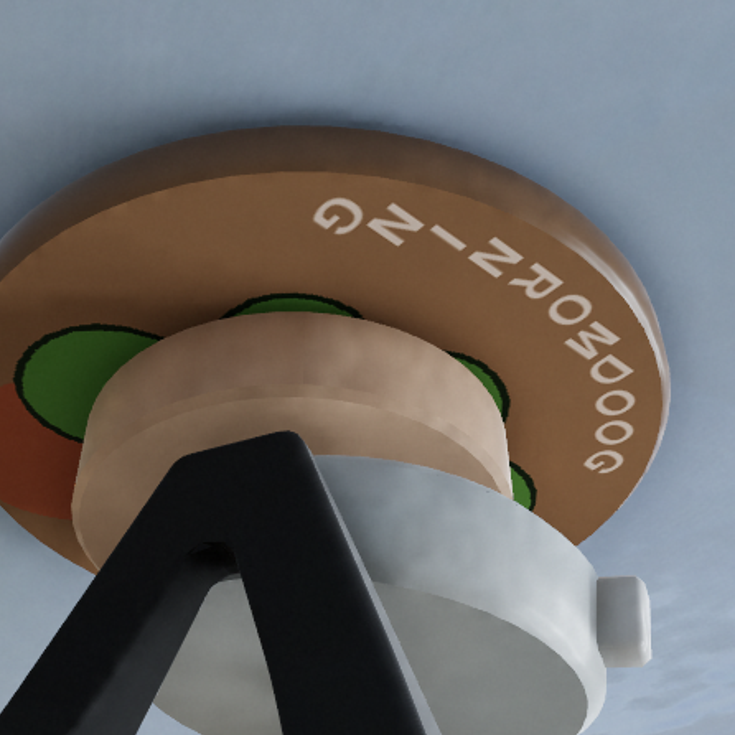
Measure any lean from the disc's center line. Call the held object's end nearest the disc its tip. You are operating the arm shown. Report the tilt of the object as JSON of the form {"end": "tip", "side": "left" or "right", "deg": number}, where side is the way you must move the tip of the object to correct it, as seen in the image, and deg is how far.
{"end": "tip", "side": "left", "deg": 8}

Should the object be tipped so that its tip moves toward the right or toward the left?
Its tip should move toward the left.

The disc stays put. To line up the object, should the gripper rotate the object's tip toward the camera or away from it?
Rotate the tip 3° away from the camera.

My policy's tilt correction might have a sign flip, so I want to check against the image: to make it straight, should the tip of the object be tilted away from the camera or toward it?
The tip should be tilted away from the camera.

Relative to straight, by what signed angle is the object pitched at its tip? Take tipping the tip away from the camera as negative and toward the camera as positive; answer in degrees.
+3°

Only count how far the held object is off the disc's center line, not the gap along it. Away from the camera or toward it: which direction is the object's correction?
Away from the camera.

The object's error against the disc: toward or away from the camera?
Toward

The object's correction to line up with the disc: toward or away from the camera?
Away

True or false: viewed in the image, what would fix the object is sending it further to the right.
False

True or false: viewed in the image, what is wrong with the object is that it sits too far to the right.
True
